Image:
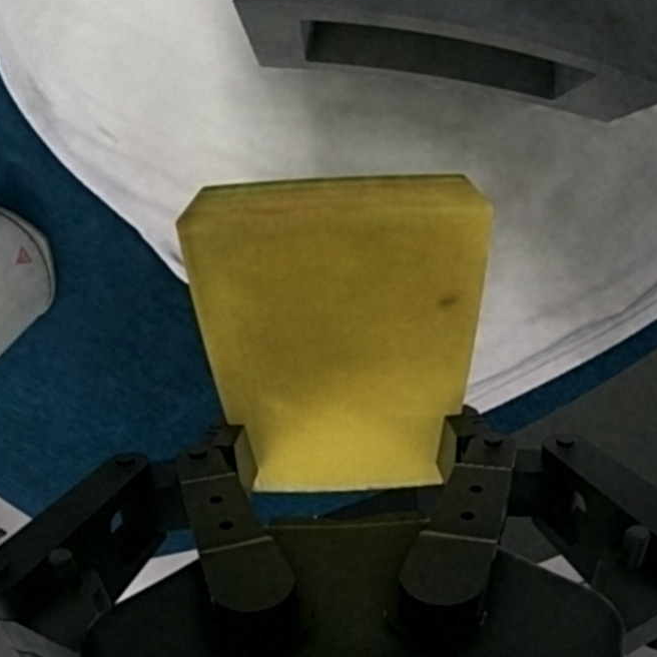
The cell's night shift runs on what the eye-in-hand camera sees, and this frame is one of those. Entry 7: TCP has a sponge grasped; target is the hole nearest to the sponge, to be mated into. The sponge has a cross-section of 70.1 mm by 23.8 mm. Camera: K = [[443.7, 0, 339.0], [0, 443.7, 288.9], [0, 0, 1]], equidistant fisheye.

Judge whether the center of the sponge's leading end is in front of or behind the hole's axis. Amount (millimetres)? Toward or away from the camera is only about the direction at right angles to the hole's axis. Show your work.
Leading end at (333, 190), hole at (448, 59)
Gap along the axis ≈ 36.6 mm
Pushed straight in, it lands at (347, 46)
Its miss has a component of 4.4 px toward the viewer
Scale that way ≈ 1.62 px/mm
Offset = 4.4 / 1.62 = 2.7 mm
So: In front, 2.7 mm
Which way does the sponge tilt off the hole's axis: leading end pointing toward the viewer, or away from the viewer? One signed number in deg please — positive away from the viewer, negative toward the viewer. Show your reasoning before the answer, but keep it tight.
If it were straight, the sponge would be seen about 84° from end-on
It's seen about 109° from end-on
Its tail end leans 109 - 84 = 25° away from the viewer, so its leading end points toward the viewer
So: -25
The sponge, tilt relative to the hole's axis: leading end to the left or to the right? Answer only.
Left
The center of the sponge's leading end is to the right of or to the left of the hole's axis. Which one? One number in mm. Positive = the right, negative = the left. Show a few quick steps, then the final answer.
Leading end at (333, 190), hole at (448, 59)
Gap along the axis ≈ 36.6 mm
Pushed straight in, it lands at (347, 46)
Its miss has a component of 101.6 px to the left
Scale that way ≈ 4.1 px/mm
Offset = 101.6 / 4.1 = 24.8 mm
So: -24.8
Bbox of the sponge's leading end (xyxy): [172, 172, 495, 220]
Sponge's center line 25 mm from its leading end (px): (337, 283)
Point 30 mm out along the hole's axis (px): (440, 175)
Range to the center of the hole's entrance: 11.6 cm
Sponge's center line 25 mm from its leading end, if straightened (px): (323, 297)
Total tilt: 26°
